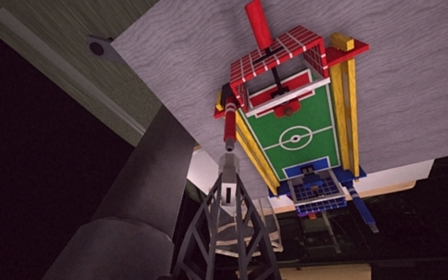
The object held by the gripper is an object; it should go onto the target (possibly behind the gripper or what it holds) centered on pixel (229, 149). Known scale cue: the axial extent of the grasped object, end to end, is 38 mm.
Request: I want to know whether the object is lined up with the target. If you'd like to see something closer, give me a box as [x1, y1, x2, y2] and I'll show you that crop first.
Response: [170, 120, 270, 220]
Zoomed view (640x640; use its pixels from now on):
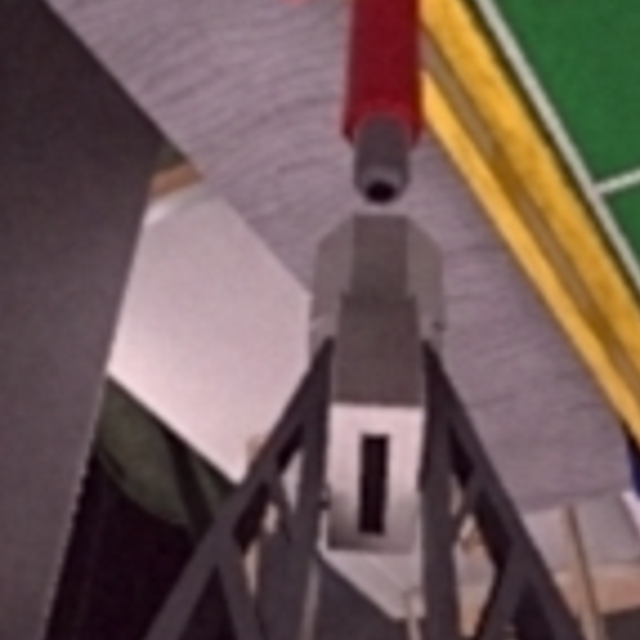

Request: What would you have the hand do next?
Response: Swing the object's back end 14° away from the camera, pivoting on its leading end. Shift the object 3 mm away from the camera. Then slide it straight on.

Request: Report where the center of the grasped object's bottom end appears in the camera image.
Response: [378, 264]

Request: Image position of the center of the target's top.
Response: [381, 191]

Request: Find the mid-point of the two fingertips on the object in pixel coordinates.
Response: [377, 344]

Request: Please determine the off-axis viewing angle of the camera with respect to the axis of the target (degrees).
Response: 45°

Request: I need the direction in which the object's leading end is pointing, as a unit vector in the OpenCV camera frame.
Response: [0.04, -0.47, 0.88]

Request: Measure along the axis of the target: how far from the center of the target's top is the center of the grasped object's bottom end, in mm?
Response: 17 mm

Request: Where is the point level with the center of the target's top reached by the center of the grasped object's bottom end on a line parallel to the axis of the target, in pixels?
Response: [380, 174]

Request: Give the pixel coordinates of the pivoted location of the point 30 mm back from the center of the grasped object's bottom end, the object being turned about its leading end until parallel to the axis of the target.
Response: [373, 471]
